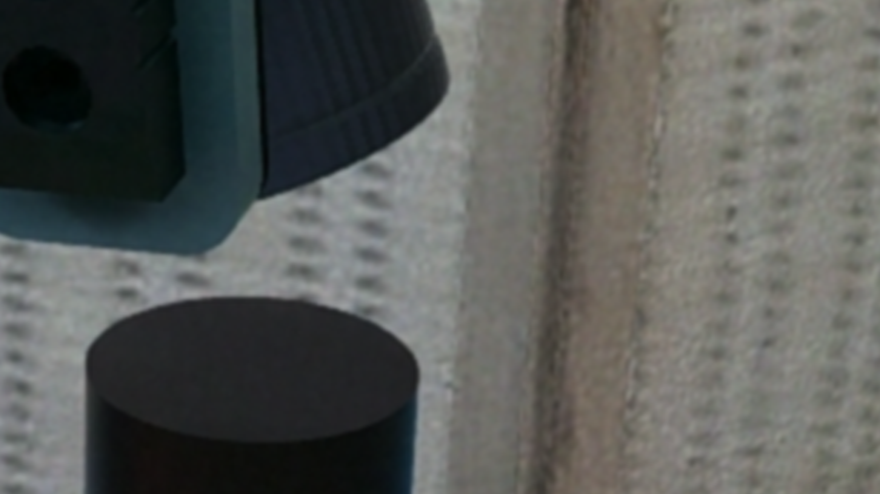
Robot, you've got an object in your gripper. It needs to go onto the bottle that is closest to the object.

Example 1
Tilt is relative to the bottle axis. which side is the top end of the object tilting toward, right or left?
left
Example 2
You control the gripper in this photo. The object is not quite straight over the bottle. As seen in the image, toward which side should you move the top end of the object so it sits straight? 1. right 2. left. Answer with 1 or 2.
1
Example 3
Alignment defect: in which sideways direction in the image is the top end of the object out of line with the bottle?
Left
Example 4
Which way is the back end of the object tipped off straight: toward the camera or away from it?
The back end is tipped away from the camera.
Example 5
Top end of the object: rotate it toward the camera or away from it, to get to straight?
Toward
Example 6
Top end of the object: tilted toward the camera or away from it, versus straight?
Away
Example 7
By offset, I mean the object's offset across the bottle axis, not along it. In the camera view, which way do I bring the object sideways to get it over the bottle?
To the right
